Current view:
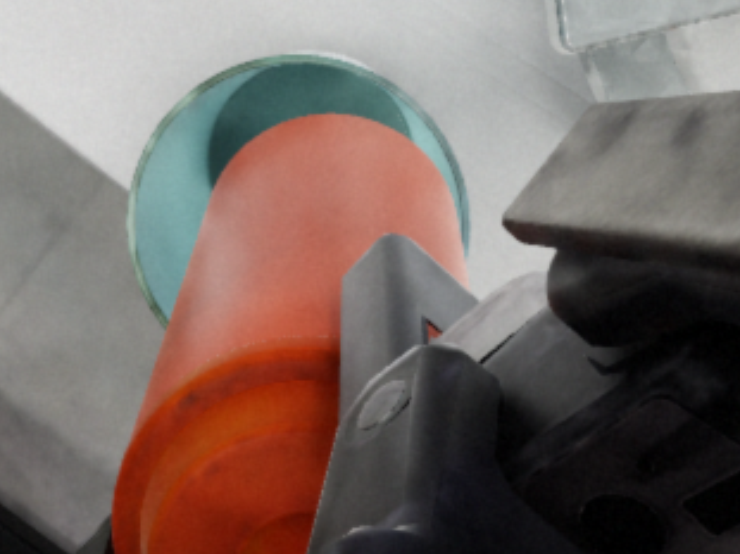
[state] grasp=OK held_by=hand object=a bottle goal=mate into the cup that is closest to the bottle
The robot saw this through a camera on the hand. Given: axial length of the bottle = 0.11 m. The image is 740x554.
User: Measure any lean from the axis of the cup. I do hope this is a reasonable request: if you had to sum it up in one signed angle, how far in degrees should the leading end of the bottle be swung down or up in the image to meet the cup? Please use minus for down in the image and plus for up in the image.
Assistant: -7.5°

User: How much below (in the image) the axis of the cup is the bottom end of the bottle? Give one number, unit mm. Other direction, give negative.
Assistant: 0.1

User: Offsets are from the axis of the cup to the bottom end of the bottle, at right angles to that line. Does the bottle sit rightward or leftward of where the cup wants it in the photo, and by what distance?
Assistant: Rightward, 4.6 mm

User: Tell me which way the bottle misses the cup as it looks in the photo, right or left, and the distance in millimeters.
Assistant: Right, 4.6 millimeters
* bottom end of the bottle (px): [331, 235]
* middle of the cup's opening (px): [298, 228]
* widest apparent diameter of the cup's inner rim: 328 px
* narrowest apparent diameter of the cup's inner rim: 320 px
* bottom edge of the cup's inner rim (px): [299, 386]
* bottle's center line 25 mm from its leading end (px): [327, 299]
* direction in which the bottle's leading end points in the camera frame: [0.02, -0.34, 0.94]

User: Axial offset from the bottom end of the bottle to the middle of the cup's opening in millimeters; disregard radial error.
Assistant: Unclear when looking along the axis: probably 0 to 15 mm. A side view would settle it.
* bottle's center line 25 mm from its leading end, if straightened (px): [328, 273]
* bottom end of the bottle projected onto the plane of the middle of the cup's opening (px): [331, 229]
